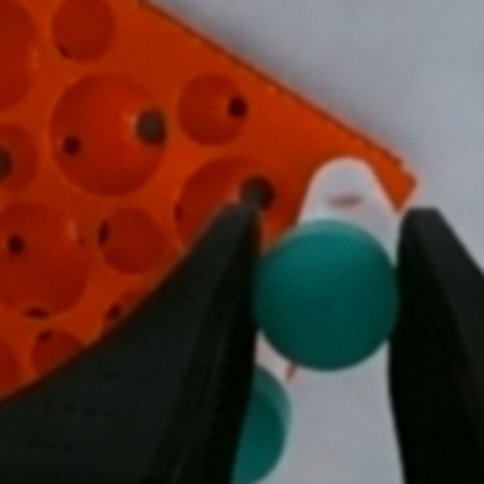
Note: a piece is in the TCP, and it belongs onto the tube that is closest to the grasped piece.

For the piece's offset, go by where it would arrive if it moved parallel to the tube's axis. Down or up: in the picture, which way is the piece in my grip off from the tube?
down
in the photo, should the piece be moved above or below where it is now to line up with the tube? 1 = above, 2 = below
1
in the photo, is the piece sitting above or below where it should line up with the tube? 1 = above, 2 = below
2
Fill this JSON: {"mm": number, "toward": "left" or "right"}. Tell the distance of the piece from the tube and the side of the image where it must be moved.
{"mm": 3.5, "toward": "right"}
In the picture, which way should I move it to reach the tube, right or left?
right
